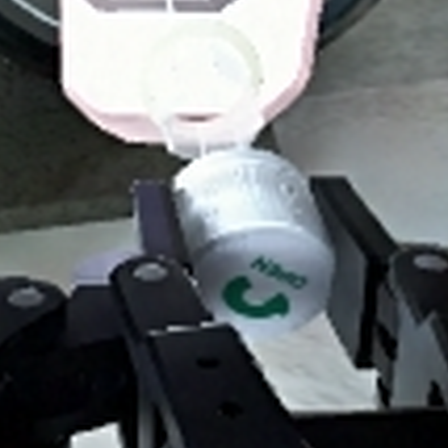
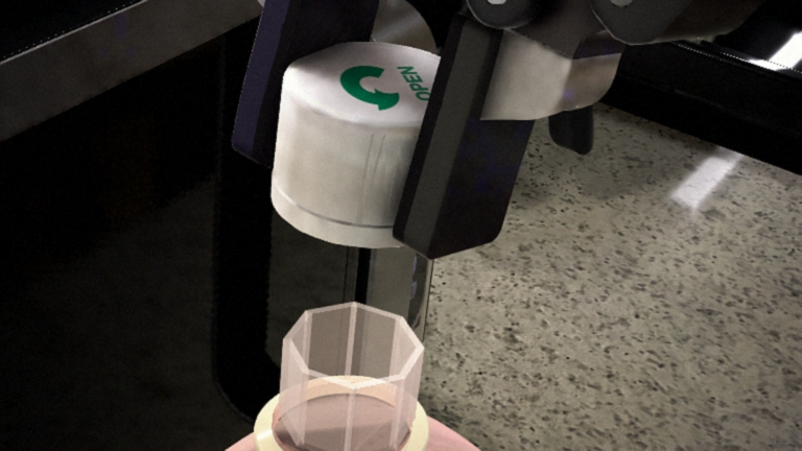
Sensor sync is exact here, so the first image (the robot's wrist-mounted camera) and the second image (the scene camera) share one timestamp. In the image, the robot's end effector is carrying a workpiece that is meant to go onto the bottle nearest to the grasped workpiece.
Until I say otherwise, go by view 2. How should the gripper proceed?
Move the workpiece 2.1 mm further from the camera. Then push it straight on.
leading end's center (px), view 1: [233, 210]
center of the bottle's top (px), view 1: [211, 122]
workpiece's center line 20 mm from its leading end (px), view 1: [250, 276]
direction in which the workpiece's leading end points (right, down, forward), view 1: [-0.05, -0.56, 0.83]
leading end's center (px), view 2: [366, 200]
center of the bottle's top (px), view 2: [354, 343]
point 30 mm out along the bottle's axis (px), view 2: [368, 202]
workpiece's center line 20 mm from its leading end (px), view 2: [378, 95]
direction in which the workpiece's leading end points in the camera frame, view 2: [-0.11, 0.82, 0.56]
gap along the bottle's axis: 31.8 mm
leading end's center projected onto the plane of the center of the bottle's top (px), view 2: [351, 350]
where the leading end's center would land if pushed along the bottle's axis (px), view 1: [215, 128]

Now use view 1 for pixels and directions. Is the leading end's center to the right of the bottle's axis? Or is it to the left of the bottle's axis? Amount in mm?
right, 0.5 mm
